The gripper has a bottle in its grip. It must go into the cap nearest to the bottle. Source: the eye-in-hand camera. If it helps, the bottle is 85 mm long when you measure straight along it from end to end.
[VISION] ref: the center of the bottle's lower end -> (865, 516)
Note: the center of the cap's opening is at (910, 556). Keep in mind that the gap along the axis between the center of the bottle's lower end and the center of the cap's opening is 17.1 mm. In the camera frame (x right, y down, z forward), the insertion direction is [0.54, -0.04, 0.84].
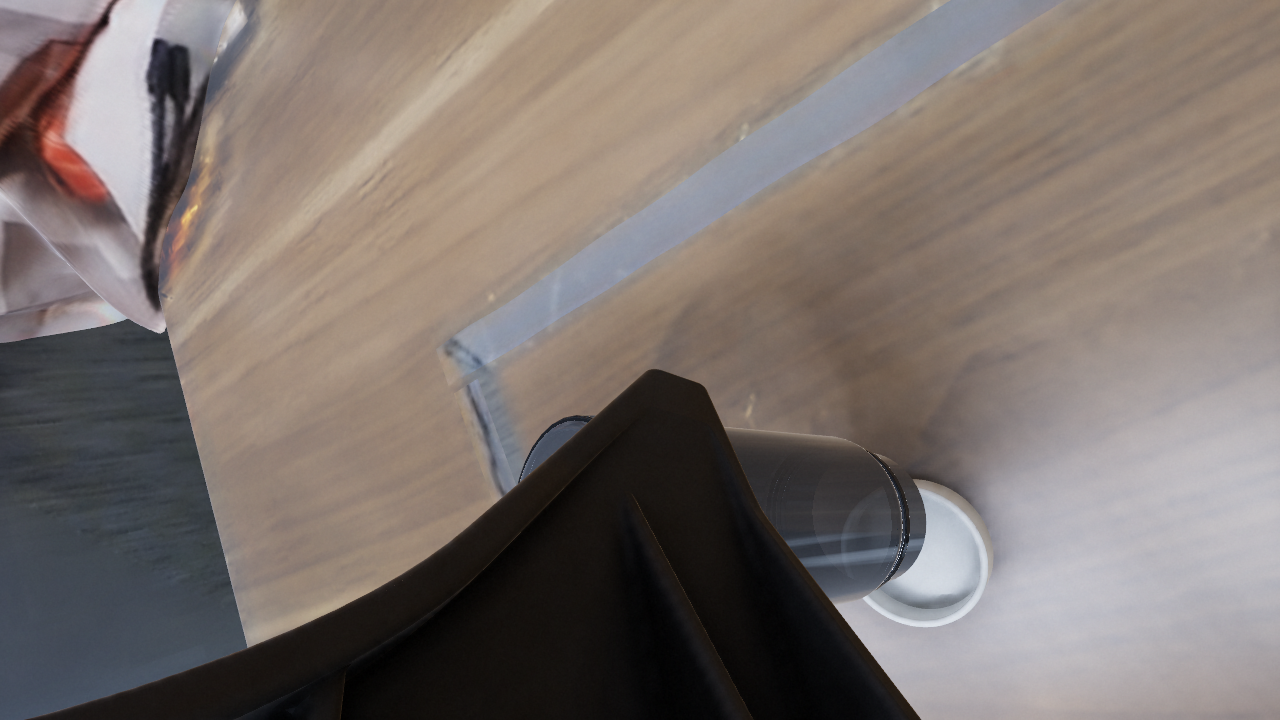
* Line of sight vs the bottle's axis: 32.5°

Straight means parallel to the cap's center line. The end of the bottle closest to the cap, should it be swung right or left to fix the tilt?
It should be swung left.

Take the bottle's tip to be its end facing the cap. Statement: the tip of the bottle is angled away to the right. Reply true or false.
true
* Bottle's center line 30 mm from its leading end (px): (785, 519)
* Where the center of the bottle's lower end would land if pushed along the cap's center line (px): (884, 501)
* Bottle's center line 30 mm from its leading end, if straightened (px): (824, 550)

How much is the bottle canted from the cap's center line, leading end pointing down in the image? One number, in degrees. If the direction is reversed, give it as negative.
8.6

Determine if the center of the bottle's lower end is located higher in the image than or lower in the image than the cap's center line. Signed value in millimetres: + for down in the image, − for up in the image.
-13

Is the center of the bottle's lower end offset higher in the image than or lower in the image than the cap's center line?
Higher
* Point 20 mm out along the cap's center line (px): (890, 580)
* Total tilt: 19.5°
